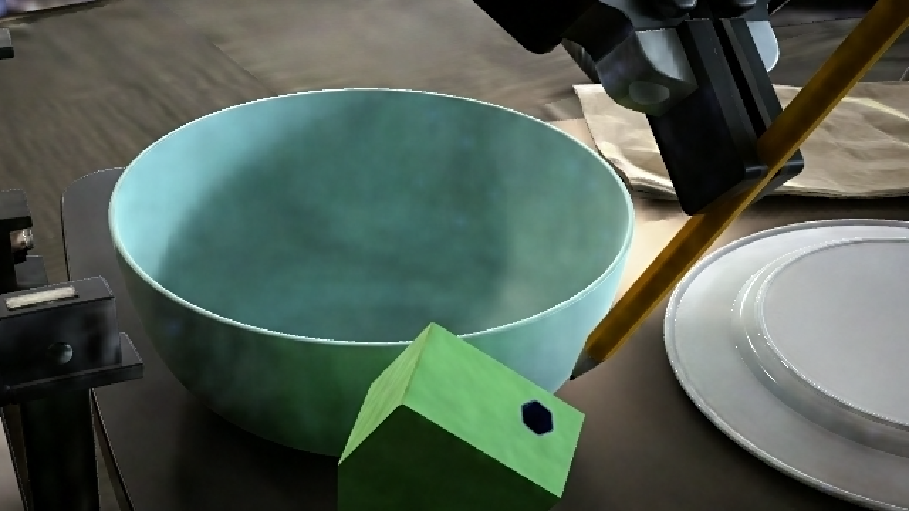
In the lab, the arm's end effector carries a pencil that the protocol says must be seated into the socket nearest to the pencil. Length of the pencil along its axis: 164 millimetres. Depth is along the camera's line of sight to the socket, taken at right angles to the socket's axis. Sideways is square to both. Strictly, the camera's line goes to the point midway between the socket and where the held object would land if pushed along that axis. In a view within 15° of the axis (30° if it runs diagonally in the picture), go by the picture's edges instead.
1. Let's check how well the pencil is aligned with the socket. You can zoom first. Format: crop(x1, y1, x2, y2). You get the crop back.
crop(410, 240, 660, 490)
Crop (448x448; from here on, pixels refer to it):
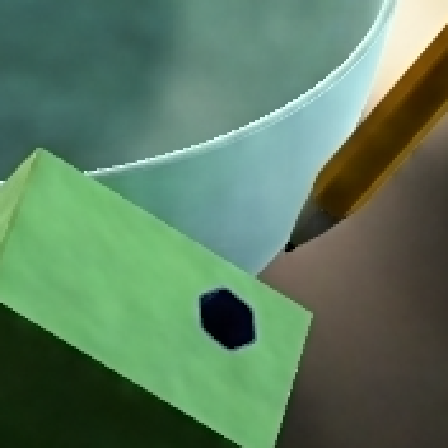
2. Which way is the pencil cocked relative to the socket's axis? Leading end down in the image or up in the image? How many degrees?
Down, 5°
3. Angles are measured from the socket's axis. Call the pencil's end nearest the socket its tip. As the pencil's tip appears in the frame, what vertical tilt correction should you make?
Tip tilted up
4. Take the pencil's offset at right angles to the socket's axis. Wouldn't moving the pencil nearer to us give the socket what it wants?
No
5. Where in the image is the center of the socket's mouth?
(227, 319)
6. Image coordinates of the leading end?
(286, 251)
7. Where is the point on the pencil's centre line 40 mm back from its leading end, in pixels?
(433, 83)
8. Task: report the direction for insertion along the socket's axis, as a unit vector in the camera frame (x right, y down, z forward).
[-0.48, 0.52, 0.71]
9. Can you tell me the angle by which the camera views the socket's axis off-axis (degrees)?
43°
